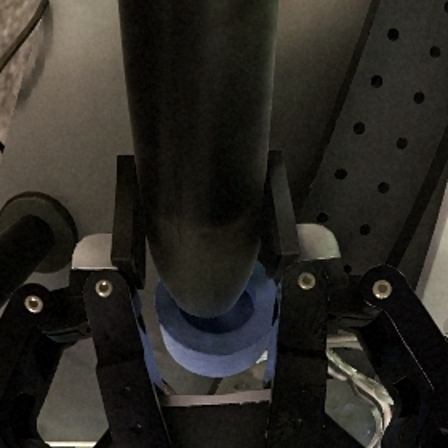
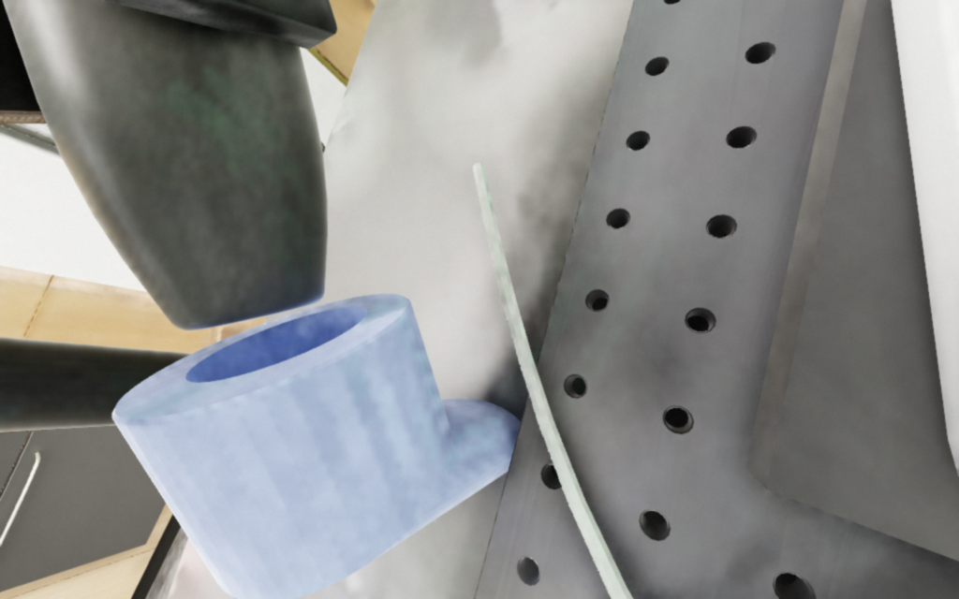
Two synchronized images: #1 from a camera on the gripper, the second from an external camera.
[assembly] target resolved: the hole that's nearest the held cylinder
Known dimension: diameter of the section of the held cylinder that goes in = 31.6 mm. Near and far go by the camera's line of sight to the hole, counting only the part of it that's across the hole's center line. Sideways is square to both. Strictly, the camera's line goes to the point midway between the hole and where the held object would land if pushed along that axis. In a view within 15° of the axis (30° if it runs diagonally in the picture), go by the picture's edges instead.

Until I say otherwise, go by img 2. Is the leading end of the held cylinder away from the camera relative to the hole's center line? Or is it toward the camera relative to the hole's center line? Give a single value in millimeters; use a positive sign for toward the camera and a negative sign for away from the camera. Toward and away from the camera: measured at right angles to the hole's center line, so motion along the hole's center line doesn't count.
-3.1

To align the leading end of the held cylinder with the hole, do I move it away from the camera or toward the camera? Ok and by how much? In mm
3.1 mm toward

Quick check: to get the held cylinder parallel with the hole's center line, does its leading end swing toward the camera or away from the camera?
away

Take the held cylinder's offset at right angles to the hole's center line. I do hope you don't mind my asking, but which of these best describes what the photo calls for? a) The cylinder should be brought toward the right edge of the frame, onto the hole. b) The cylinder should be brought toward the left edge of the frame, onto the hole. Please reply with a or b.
a

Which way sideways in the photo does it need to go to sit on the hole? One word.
right

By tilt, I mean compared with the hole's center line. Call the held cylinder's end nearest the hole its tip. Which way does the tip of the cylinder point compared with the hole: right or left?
Left

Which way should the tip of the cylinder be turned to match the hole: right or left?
Right
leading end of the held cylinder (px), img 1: [206, 293]
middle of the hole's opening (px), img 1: [216, 298]
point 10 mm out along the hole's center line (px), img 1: [216, 287]
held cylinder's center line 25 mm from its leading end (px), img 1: [204, 255]
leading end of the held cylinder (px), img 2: [258, 315]
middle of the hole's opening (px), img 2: [285, 337]
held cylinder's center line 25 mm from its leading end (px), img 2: [222, 188]
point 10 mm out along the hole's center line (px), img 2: [265, 290]
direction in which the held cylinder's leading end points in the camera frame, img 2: [0.19, 0.97, 0.13]
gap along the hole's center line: 5.4 mm
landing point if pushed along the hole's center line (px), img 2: [269, 339]
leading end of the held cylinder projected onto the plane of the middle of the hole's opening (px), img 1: [206, 299]

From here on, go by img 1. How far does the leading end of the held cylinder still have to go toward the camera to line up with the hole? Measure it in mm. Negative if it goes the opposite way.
-0.5

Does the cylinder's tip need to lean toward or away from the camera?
It needs to lean away from the camera.

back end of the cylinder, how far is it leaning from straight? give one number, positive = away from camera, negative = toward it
+9°
